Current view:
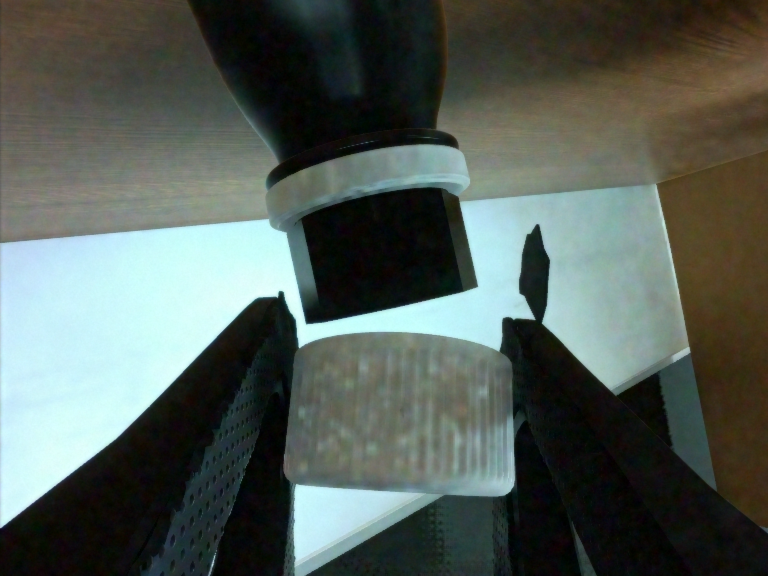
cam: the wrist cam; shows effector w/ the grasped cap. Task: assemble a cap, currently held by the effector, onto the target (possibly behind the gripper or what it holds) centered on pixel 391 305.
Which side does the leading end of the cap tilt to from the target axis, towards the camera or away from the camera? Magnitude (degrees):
24 degrees away
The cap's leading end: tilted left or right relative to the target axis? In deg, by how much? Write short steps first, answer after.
Leading end at (402, 365)
10 mm back along its center line: (399, 437)
If it were straight, that would be at (417, 433)
The difference has a component of 17.7 px left
At about 7.17 px/mm, that's 17.7 / 7.17 = 2.5 mm
Its rear end leans asin(2.5 / 10) = 14° that way, so its leading end points right
Final answer: 14 degrees right
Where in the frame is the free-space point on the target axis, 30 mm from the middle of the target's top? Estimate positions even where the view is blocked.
(436, 510)
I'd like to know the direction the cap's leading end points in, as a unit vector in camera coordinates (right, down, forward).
[0.05, -0.92, 0.40]
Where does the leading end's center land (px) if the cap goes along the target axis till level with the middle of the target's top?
(389, 306)
